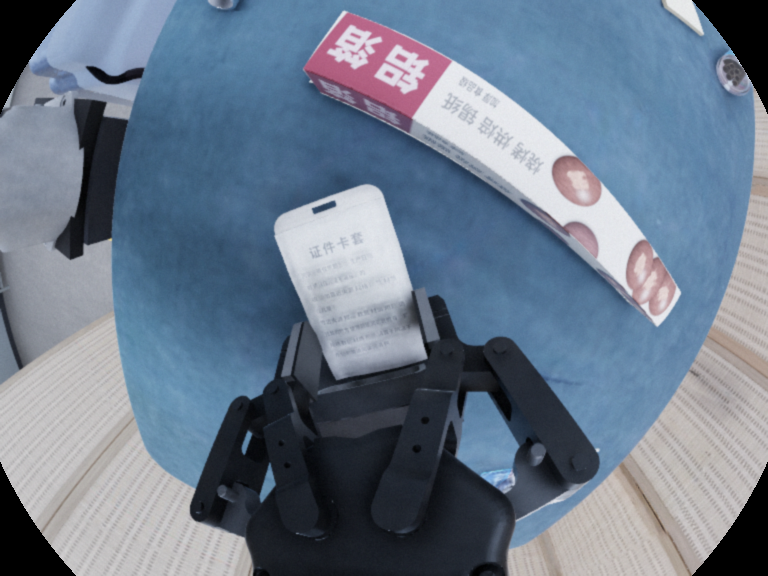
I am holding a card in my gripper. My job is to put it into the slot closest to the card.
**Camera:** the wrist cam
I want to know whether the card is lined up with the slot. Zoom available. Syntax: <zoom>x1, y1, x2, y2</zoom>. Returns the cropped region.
<zoom>230, 170, 530, 470</zoom>
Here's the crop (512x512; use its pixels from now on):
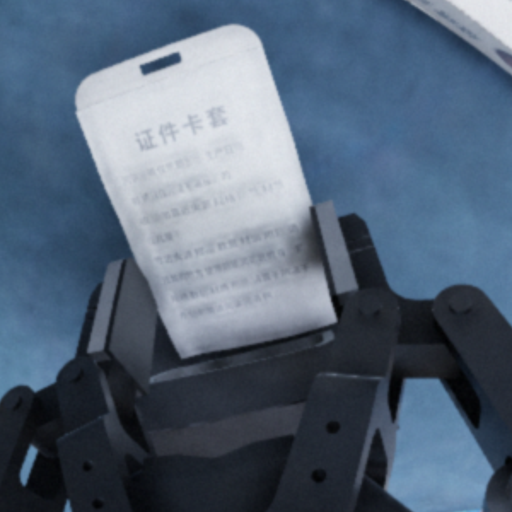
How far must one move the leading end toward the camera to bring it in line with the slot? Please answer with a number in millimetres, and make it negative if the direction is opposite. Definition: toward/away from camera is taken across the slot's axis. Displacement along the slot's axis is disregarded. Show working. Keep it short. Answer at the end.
Leading end at (261, 341), slot at (235, 360)
Gap along the axis ≈ 2.9 mm
Pushed straight in, it lands at (263, 348)
Its miss has a component of 0.3 px away from the camera
Scale that way ≈ 1.63 px/mm
Offset = 0.3 / 1.63 = 0.2 mm
Final answer: +0.2
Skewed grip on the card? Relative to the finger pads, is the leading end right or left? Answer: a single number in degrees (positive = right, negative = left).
0
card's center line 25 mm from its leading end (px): (236, 277)
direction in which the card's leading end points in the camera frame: [0.31, 0.91, 0.28]
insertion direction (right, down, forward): [0.32, 0.90, 0.29]
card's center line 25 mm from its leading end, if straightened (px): (235, 277)
